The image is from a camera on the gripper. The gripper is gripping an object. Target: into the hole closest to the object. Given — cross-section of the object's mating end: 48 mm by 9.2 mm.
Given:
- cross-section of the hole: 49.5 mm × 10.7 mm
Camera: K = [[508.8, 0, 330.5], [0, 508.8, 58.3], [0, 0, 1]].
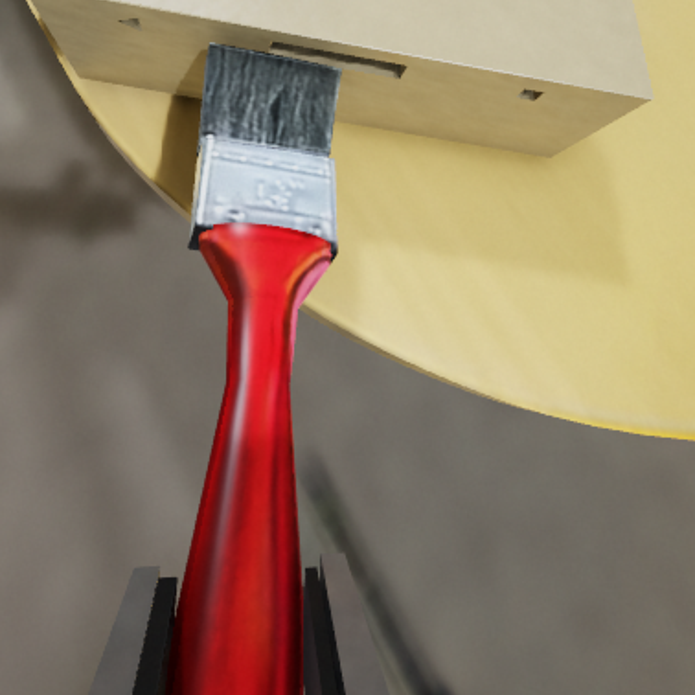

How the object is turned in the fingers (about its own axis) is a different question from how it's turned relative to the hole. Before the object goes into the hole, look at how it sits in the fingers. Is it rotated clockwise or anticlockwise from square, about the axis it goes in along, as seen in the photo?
It's rotated clockwise from square.
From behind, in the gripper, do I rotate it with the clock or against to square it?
against
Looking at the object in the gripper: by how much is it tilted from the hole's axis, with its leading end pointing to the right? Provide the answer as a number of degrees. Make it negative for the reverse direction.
-7
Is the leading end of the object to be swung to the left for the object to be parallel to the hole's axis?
No
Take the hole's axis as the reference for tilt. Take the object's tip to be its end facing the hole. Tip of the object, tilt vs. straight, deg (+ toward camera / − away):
-21°
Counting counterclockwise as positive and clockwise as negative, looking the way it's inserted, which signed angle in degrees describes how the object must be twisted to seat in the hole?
8°
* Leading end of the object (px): [275, 64]
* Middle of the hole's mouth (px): [337, 60]
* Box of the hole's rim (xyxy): [268, 40, 408, 78]
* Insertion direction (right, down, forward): [0.12, -0.86, 0.49]
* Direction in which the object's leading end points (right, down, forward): [-0.05, -0.65, 0.76]
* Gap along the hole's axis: 4.4 mm
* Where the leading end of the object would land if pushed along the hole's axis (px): [277, 53]
